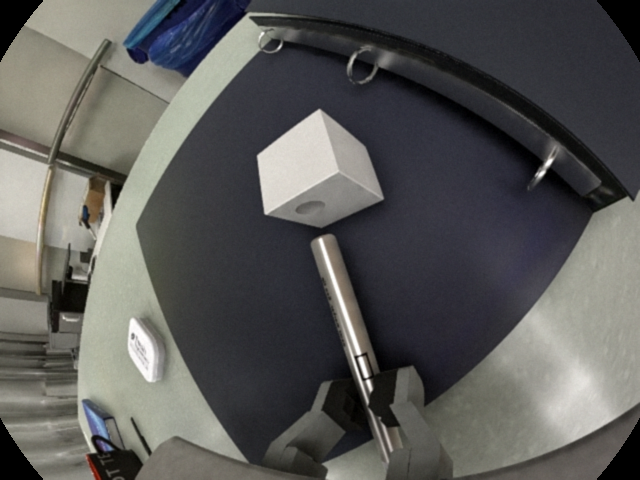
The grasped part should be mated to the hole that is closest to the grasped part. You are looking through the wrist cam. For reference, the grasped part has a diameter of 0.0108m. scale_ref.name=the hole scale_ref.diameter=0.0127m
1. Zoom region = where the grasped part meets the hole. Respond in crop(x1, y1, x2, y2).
crop(240, 160, 400, 320)
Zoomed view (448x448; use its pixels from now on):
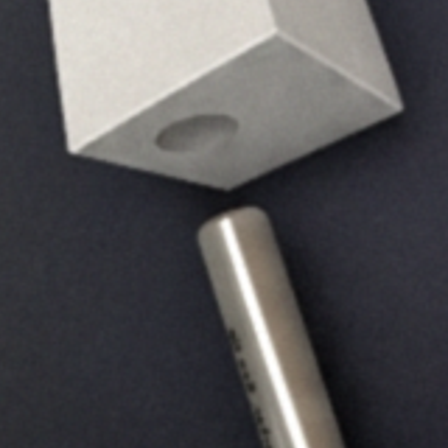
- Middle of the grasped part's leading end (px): (230, 220)
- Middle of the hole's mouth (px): (197, 134)
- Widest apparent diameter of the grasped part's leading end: 72 px
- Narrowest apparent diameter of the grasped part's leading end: 20 px
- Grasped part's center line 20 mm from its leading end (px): (272, 348)
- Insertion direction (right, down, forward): [-0.21, -0.94, 0.28]
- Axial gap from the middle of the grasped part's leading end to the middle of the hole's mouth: 13.0 mm
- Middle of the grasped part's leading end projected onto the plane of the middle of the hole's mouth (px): (212, 142)
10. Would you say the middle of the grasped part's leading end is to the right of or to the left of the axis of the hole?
Right
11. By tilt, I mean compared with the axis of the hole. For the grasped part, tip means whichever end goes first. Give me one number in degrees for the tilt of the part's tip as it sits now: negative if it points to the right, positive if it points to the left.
+5°
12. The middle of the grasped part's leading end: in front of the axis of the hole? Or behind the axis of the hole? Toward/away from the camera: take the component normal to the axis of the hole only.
Behind
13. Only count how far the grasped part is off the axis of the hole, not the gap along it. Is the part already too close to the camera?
No
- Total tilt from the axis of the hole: 5°
